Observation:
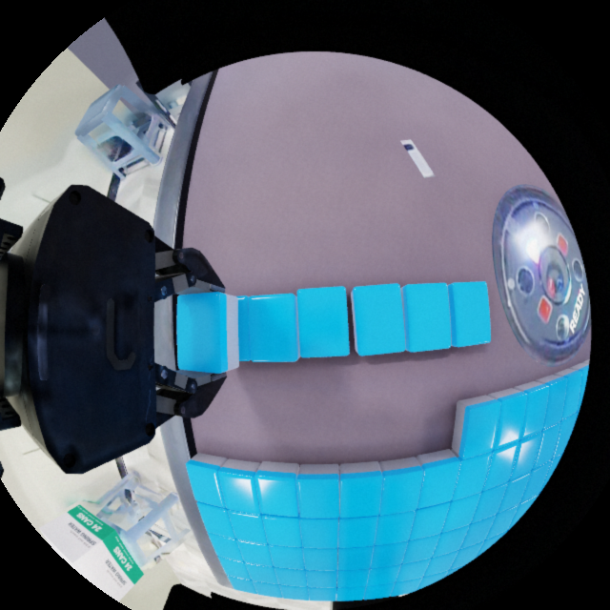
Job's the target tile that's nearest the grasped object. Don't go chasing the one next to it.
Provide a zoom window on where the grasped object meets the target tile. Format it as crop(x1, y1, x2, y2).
crop(170, 280, 320, 430)
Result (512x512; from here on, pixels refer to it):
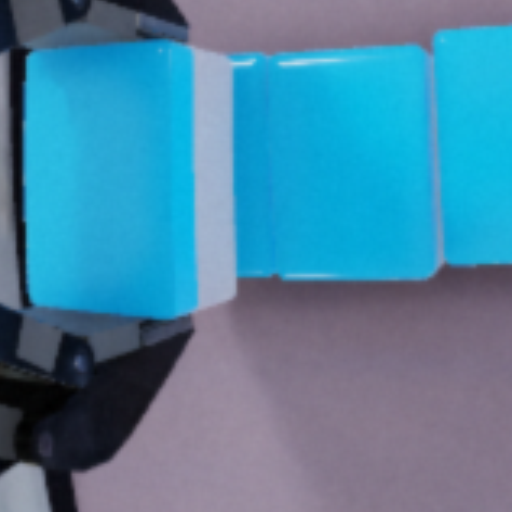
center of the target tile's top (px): (194, 166)
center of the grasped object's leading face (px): (162, 177)
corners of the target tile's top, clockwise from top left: (126, 60), (265, 51), (272, 279), (132, 274)
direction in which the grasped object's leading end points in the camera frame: [0.19, 0.09, 0.98]
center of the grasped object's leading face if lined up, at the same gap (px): (170, 167)
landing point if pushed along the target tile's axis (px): (187, 176)
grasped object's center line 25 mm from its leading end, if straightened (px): (104, 181)
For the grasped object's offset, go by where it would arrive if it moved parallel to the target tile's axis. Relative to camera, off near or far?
Far
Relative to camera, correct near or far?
Near
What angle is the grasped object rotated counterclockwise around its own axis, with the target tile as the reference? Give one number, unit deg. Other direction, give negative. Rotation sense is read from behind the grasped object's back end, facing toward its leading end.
-1
